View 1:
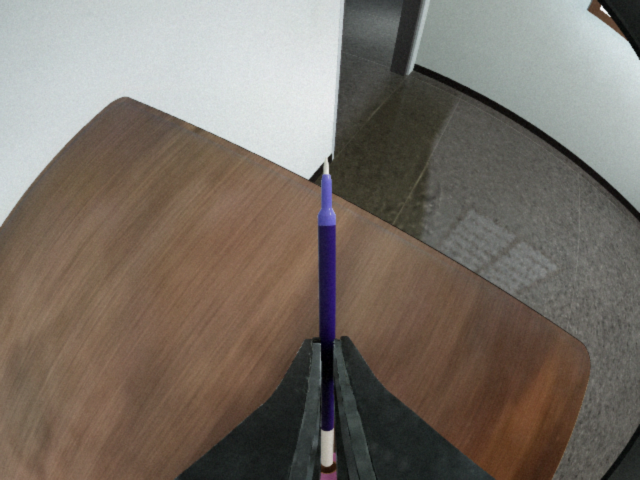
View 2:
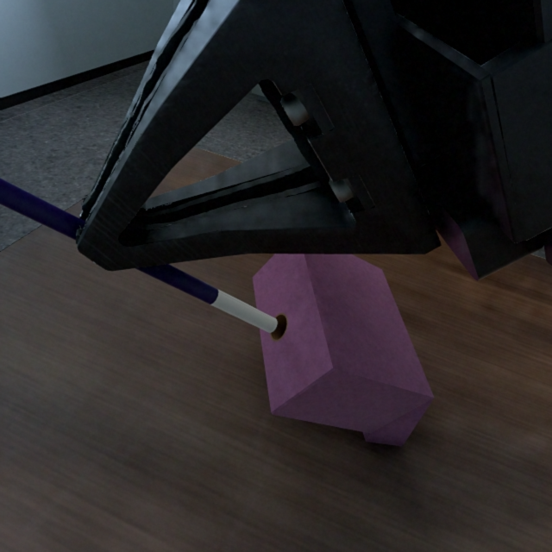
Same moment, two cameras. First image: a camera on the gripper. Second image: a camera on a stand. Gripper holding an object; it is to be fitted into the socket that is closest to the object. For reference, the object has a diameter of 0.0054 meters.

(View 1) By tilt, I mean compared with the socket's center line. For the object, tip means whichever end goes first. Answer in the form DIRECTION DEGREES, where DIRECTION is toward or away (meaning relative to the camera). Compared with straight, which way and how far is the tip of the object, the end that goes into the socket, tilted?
away 8.4
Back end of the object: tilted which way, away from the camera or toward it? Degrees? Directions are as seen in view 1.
Toward the camera, 8.4°
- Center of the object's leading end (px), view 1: [326, 462]
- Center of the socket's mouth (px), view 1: [326, 466]
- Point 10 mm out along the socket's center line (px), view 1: [326, 452]
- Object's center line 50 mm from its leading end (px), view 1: [327, 383]
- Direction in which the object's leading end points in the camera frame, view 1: [0.01, 0.99, 0.17]
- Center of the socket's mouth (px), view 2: [278, 327]
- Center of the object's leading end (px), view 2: [271, 325]
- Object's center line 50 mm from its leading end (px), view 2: [145, 263]
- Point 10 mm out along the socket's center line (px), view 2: [255, 319]
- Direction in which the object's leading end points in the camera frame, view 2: [0.70, 0.41, 0.59]
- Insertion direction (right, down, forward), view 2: [0.79, 0.32, 0.52]
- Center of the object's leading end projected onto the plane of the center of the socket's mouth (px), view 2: [278, 327]
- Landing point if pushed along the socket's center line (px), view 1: [326, 466]
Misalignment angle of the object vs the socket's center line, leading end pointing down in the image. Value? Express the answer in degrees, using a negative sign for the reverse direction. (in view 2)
6.4
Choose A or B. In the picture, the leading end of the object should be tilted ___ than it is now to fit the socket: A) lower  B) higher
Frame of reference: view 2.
B
